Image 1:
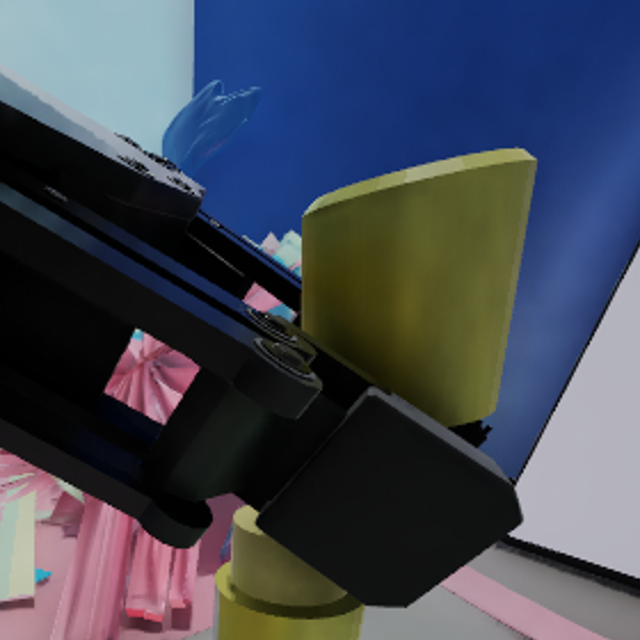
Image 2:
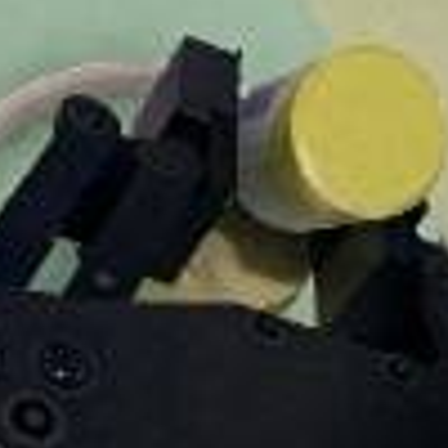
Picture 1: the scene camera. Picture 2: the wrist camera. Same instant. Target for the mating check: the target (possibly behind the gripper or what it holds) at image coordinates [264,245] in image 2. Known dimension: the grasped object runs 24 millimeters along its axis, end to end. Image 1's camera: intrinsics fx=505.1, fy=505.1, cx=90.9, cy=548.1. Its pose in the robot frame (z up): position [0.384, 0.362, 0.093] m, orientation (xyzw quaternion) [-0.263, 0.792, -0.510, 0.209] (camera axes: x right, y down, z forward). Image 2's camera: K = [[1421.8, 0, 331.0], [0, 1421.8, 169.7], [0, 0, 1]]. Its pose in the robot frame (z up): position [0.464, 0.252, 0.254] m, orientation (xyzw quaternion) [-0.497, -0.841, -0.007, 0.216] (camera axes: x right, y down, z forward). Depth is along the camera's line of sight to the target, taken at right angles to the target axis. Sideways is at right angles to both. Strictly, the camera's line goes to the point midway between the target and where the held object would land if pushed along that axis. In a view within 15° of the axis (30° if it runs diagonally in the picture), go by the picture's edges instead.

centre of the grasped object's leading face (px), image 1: [390, 411]
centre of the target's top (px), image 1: [293, 518]
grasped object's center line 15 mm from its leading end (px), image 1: [401, 276]
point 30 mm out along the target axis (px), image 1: [318, 274]
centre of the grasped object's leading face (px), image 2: [296, 153]
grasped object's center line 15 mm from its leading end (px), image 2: [343, 138]
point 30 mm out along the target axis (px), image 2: [345, 206]
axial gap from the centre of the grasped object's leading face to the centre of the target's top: 14.2 mm
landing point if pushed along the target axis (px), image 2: [261, 174]
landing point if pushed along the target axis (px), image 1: [372, 518]

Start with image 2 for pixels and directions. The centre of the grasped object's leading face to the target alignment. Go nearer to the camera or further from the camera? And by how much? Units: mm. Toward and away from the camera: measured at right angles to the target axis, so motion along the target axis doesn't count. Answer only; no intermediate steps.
4.8 mm nearer

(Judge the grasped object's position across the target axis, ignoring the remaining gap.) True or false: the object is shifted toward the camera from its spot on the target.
False

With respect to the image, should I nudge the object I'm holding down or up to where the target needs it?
down

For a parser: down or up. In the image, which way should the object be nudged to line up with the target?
down

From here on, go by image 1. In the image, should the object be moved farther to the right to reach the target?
No

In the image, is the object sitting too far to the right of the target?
Yes
